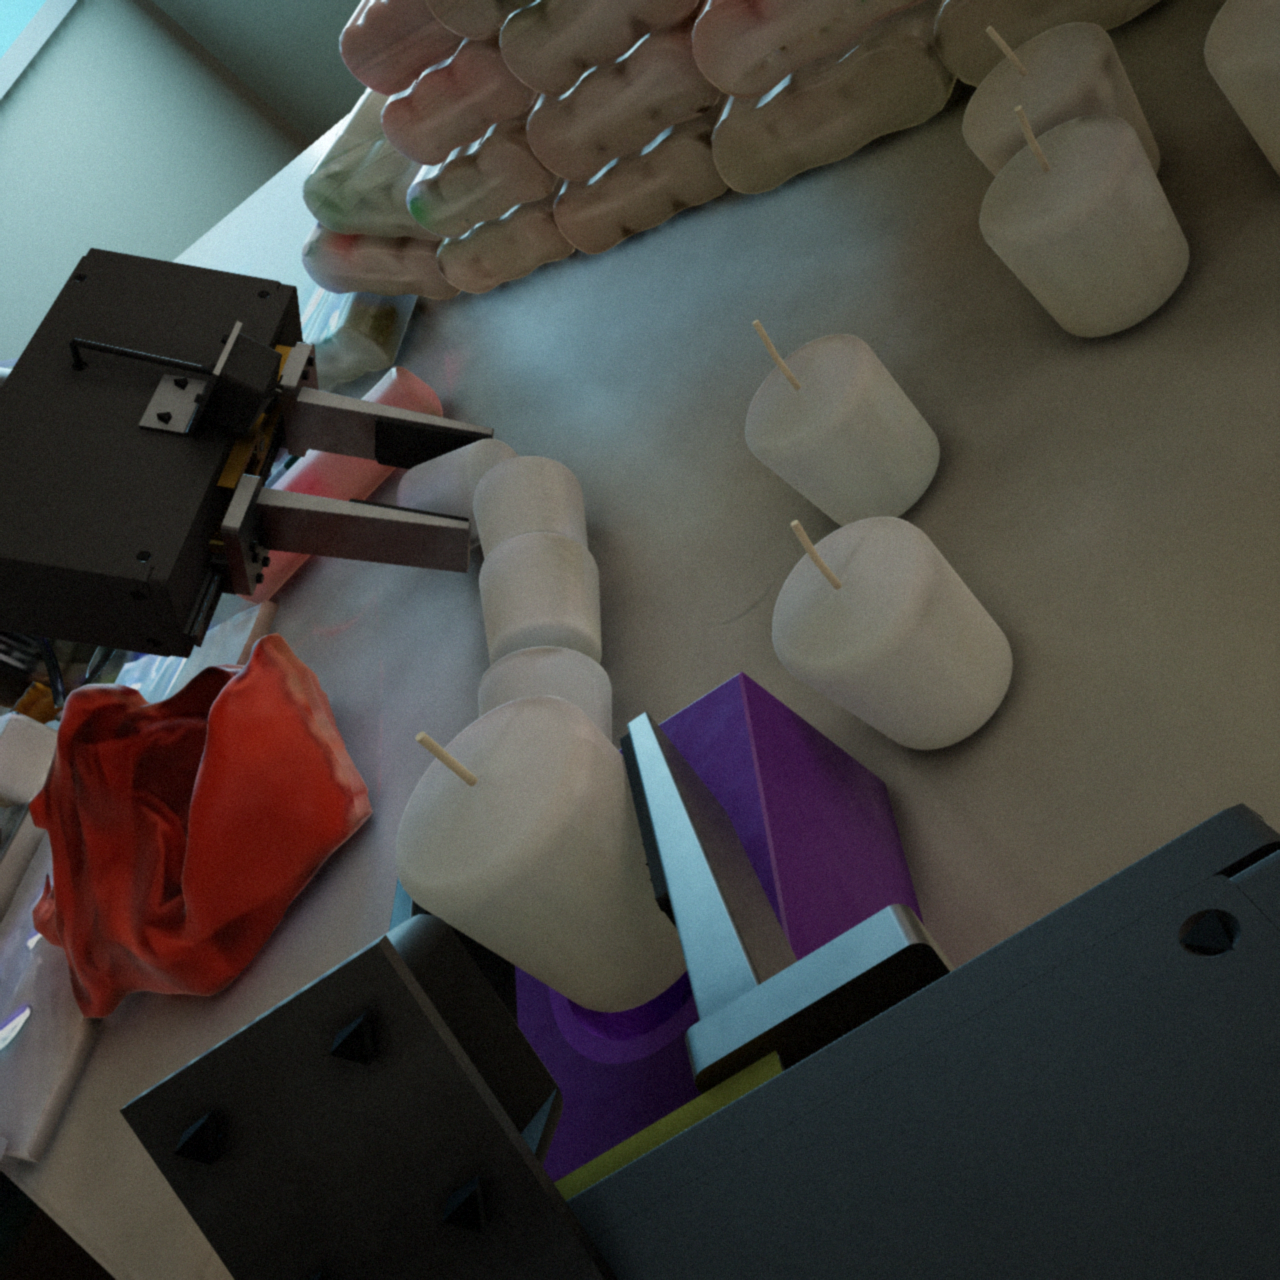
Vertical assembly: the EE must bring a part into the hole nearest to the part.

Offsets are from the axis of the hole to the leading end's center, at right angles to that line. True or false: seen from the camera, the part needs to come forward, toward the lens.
False
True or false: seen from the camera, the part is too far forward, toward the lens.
True
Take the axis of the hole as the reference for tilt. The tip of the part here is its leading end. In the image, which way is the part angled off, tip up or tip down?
Tip down
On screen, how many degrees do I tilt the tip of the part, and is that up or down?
9°, up
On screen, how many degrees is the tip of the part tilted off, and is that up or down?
9°, down
